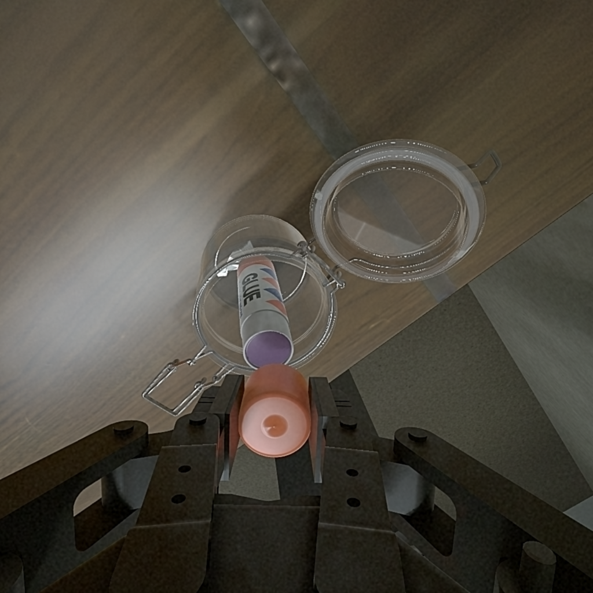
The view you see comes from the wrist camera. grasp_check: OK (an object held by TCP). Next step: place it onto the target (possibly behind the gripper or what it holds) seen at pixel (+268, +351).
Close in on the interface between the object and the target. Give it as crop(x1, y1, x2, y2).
crop(180, 310, 370, 500)
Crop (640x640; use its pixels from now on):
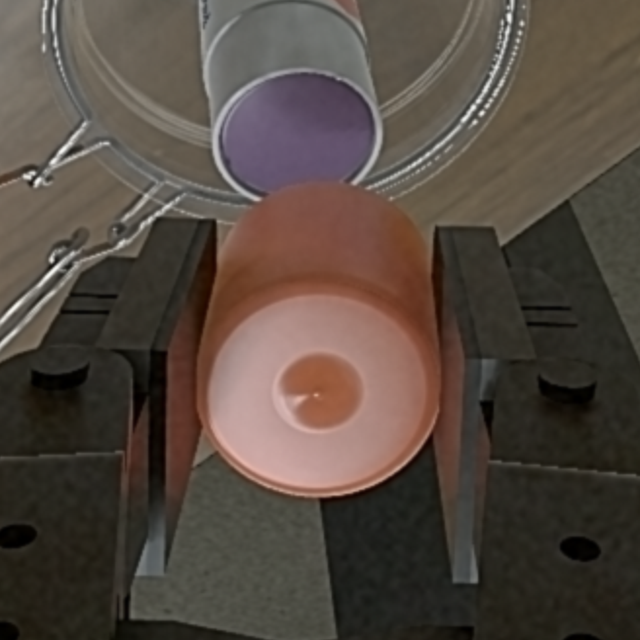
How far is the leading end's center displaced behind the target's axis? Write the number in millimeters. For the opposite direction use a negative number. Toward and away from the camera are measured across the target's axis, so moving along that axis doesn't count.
-0.1
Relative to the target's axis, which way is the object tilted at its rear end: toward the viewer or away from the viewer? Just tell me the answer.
Toward
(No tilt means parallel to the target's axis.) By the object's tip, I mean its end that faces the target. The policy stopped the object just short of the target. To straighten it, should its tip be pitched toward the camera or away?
Its tip should be pitched toward the camera.
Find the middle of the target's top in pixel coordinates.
[298, 139]
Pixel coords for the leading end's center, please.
[324, 281]
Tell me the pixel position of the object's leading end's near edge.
[311, 180]
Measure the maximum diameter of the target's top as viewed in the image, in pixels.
172 px
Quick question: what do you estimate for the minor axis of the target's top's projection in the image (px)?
139 px
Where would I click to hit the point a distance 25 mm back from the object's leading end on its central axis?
[318, 393]
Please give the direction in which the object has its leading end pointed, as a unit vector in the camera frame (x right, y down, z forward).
[-0.02, -0.23, 0.97]
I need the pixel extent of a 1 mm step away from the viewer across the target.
5.6
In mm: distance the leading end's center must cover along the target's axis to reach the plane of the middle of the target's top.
30.5 mm
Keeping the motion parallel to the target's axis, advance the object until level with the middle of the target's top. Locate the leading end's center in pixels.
[301, 138]
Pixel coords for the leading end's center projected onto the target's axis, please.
[321, 282]
